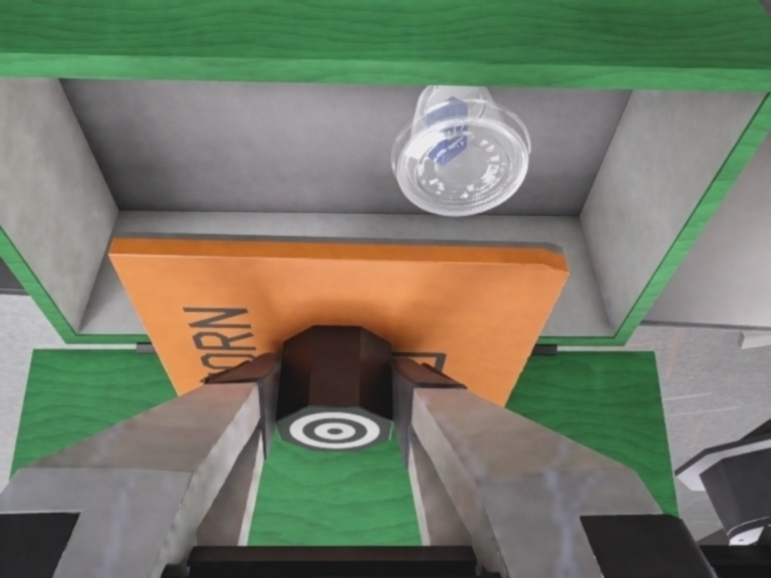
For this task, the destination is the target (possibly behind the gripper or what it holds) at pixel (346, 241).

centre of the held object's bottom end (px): [346, 328]
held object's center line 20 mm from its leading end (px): [344, 394]
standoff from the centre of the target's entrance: 30.3 mm
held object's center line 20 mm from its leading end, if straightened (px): [344, 394]
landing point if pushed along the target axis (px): [348, 244]
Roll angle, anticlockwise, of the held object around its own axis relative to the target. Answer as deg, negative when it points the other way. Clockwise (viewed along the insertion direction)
-1
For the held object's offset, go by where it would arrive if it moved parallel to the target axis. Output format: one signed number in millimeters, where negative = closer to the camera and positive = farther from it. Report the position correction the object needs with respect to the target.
-1.8
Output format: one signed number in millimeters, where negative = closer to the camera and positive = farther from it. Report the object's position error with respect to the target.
1.8
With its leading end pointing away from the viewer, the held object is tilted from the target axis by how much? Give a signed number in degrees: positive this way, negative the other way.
-1
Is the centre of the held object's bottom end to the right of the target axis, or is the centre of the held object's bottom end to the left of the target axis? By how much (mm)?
0.5 mm right
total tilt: 1 deg
